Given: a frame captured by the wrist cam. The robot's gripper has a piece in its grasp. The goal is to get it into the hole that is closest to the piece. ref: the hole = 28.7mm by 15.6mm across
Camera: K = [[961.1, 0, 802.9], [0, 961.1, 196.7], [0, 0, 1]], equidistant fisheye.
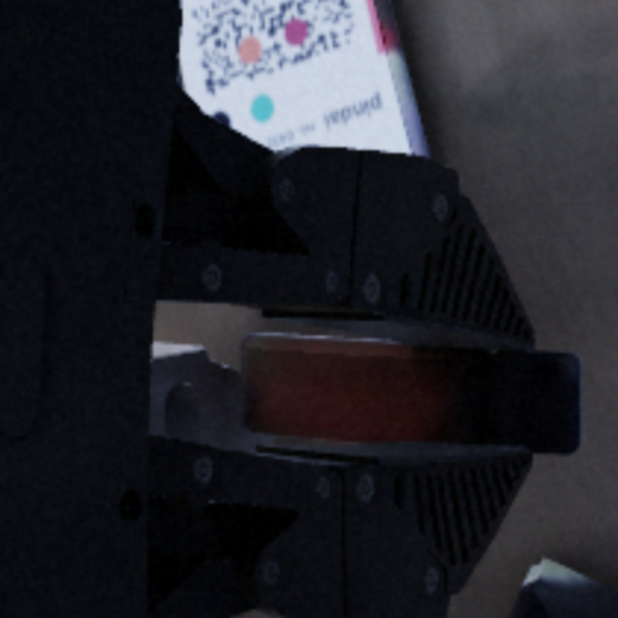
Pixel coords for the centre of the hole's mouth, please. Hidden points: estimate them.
x=183, y=449

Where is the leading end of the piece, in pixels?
x=246, y=381

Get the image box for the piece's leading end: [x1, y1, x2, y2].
[236, 333, 255, 430]

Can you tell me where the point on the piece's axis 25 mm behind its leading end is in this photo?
x=339, y=389

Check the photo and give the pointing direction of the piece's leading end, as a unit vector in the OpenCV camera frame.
[-1.00, -0.02, -0.07]

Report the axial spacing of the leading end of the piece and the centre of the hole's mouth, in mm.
6

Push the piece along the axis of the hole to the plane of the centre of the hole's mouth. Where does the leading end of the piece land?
x=223, y=379

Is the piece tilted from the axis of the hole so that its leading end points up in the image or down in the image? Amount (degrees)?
0°

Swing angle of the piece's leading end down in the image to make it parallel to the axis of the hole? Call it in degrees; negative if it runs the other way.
0

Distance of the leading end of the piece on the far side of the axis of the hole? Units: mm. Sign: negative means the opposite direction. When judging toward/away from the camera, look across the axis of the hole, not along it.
18

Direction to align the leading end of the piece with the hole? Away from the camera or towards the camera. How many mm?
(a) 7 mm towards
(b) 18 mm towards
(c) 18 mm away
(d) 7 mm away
b

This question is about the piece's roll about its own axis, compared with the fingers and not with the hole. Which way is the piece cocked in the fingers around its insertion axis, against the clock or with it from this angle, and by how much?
Against the clock, 8°

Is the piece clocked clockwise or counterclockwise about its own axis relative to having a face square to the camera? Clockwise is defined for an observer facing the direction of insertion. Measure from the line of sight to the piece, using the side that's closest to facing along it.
counterclockwise

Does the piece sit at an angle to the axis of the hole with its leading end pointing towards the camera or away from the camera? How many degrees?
3° away

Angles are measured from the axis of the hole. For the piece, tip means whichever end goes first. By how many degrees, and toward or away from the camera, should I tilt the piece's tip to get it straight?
3 degrees, toward the camera.

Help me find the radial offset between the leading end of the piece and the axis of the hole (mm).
25
